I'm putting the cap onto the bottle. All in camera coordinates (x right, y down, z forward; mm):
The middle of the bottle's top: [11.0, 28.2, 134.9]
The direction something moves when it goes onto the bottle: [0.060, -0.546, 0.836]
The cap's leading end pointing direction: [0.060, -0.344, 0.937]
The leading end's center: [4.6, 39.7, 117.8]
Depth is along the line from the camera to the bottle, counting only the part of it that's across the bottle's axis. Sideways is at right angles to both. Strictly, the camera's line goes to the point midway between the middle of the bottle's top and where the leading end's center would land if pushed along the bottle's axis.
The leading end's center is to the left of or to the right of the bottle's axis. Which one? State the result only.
left

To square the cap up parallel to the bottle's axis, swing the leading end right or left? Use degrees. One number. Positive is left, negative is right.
0

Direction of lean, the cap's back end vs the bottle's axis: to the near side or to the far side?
near side
